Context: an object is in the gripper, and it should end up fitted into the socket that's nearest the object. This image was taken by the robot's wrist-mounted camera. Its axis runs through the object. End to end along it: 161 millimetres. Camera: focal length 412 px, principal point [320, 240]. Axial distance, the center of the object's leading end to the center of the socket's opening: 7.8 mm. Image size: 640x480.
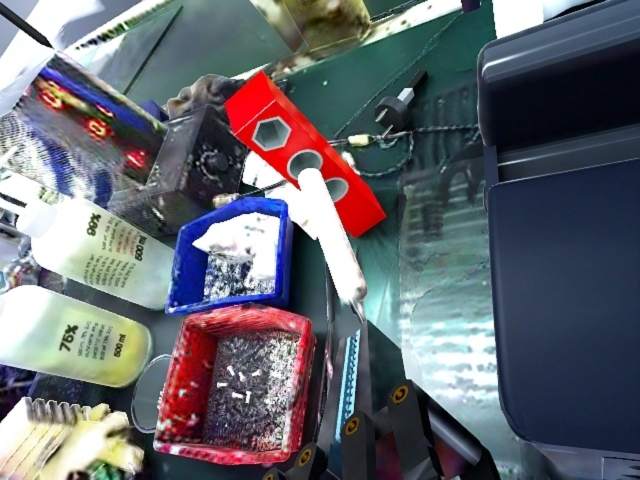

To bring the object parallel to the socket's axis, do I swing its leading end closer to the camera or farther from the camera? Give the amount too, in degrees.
Closer, 1.1°

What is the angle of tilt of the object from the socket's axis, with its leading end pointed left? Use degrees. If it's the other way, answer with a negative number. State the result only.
-1.6

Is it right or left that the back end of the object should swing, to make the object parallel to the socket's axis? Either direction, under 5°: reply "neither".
neither

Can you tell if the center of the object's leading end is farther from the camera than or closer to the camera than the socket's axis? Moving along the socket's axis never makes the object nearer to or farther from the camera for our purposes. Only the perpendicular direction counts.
Farther

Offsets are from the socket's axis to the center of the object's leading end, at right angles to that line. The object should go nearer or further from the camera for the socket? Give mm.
Nearer, 3 mm.

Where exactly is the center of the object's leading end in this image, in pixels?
[308, 175]

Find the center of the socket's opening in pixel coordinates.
[304, 165]

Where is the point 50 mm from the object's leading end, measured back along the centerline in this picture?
[328, 225]

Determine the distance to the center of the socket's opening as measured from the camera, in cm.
29.8 cm

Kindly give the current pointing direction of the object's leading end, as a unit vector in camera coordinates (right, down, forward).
[-0.27, -0.72, 0.64]

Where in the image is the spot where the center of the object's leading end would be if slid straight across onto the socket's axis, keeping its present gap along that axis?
[307, 172]

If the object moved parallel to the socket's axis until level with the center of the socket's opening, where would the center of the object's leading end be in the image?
[305, 168]
